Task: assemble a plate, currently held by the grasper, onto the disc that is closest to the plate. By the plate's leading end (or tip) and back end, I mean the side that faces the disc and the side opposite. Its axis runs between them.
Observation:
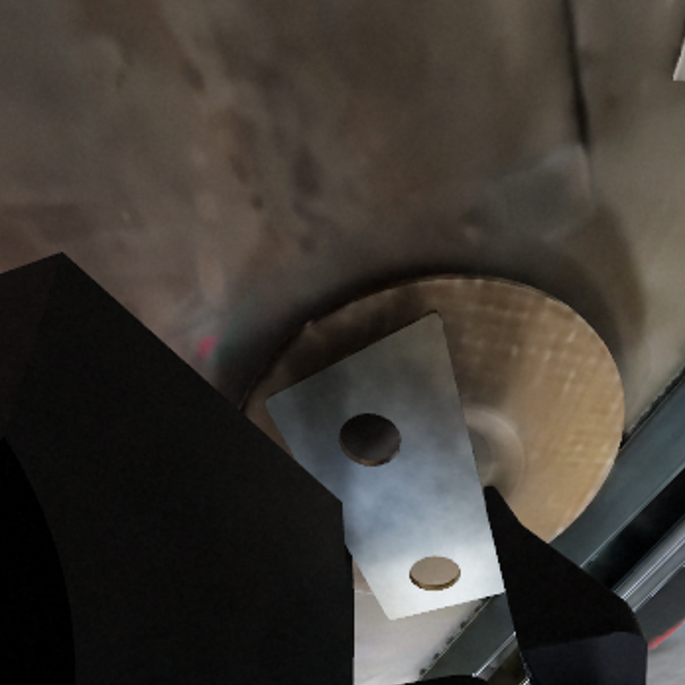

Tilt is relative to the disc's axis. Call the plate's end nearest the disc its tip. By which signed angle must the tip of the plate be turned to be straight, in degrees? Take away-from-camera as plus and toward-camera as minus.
-8°
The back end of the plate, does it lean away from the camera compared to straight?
No
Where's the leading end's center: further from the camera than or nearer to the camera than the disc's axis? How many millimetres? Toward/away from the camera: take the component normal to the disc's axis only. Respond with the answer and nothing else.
Nearer, 12 mm
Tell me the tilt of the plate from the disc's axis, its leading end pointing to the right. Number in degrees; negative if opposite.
9
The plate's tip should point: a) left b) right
a
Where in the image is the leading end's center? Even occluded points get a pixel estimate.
[408, 497]
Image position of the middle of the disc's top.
[441, 481]
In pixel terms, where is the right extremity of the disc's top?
[624, 427]
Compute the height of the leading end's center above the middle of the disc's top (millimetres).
16 mm
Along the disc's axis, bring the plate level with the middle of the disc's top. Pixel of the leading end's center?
[400, 466]
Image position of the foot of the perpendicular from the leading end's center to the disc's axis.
[451, 511]
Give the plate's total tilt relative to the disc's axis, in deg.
12°
